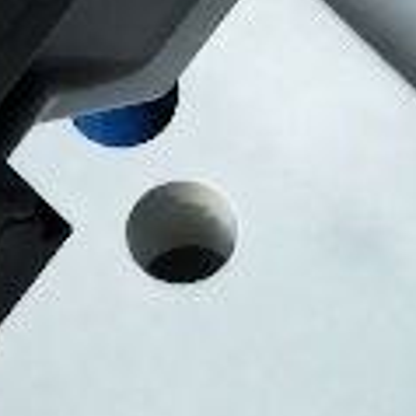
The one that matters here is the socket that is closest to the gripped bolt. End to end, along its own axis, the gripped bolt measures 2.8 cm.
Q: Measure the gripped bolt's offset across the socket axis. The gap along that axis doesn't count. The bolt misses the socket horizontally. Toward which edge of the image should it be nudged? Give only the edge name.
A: right

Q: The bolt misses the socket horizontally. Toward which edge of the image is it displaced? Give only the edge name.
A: left

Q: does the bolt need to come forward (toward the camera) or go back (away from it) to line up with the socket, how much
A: back, 3 mm

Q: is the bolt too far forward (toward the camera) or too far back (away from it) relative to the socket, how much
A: too far forward, 3 mm

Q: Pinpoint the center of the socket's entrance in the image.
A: [182, 231]

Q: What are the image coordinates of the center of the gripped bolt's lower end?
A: [122, 97]

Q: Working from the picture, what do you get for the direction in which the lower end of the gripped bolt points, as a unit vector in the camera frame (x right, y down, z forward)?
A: [0.02, 0.40, 0.92]

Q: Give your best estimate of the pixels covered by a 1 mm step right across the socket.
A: 12.2

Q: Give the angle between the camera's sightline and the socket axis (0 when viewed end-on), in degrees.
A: 23

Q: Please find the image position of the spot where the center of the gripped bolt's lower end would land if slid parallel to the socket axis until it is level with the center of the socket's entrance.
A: [147, 271]
